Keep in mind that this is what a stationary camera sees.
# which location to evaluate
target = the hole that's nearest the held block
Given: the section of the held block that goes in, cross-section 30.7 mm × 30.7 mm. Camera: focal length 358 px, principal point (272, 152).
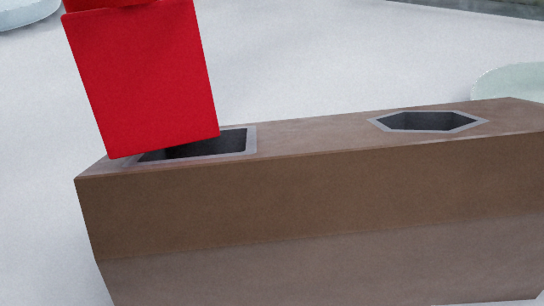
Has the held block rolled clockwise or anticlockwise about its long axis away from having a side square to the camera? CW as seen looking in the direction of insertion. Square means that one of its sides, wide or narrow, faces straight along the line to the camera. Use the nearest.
clockwise
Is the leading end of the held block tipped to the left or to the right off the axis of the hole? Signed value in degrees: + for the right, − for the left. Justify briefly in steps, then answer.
Leading end at (166, 131)
30 mm back along its center line: (140, 31)
If it were straight, that would be at (148, 31)
The difference has a component of 7.9 px to the left
At about 3.66 px/mm, that's 7.9 / 3.66 = 2.2 mm
Its rear end leans asin(2.2 / 30) = 4° that way, so its leading end points to the right
=> 4
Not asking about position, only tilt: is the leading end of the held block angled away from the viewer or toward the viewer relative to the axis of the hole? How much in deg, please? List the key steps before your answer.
If it were straight, the held block would be seen about 79° from end-on
It's seen about 73° from end-on
Its rear end leans 79 - 73 = 6° toward the viewer, so its leading end points away from the viewer
=> away, 6°
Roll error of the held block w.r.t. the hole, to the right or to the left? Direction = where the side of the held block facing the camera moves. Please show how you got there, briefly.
Across its leading end, its midline runs from (116, 142) to (215, 121)
Matched to the hole, that would run from (118, 138) to (215, 124)
So it's rolled about 12° to the right
=> right
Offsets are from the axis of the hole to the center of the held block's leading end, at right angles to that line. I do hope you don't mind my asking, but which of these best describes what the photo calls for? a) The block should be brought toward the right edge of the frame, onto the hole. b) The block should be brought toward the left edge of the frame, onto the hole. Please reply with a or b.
a
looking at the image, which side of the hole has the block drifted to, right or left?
left
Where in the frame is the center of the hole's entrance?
(198, 142)
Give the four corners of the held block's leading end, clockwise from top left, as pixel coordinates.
(122, 127), (210, 109), (221, 136), (108, 160)
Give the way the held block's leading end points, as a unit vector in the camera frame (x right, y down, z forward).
[0.13, 0.91, 0.40]
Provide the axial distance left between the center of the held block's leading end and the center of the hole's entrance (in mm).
5.5 mm
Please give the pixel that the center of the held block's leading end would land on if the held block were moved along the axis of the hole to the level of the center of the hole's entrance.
(169, 148)
